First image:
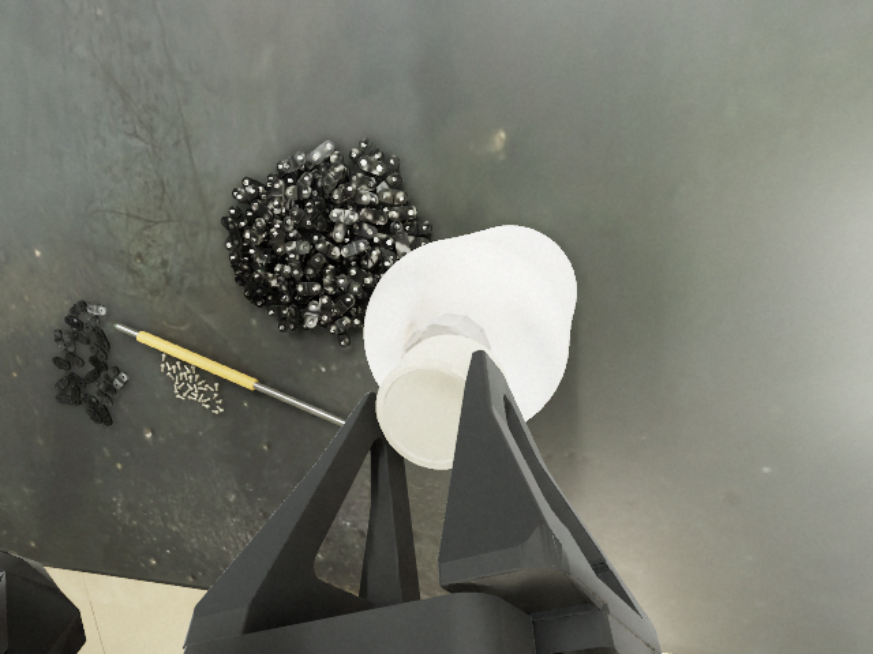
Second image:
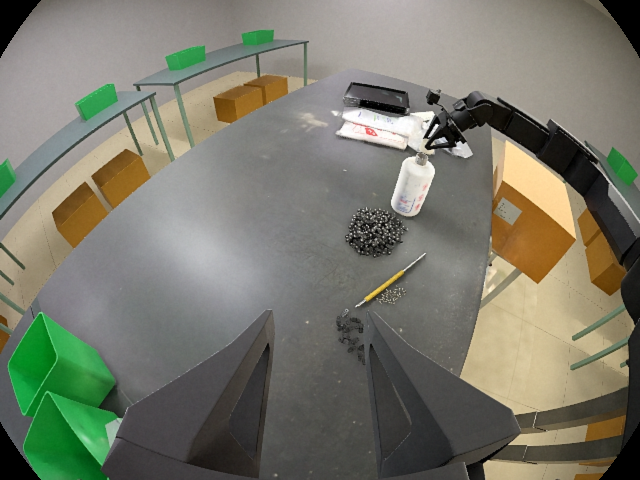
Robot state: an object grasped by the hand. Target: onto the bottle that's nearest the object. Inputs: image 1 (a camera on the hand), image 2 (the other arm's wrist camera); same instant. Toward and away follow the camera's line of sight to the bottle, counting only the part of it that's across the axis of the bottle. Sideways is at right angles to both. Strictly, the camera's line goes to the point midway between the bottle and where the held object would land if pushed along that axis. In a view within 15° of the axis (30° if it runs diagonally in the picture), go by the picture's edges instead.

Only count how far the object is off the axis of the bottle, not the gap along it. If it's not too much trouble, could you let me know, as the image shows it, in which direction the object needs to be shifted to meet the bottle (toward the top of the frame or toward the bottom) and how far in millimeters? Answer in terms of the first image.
Toward the top of the frame, 3 mm
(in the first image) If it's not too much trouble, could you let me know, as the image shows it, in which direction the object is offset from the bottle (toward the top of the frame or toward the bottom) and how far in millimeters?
Toward the bottom of the frame, 3 mm
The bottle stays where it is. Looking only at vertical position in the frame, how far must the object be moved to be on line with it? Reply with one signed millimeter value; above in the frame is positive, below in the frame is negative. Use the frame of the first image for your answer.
+3 mm
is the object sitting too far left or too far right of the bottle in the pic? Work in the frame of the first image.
too far right
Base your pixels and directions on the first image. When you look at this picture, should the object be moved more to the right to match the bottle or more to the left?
left
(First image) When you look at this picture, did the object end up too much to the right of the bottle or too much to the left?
right
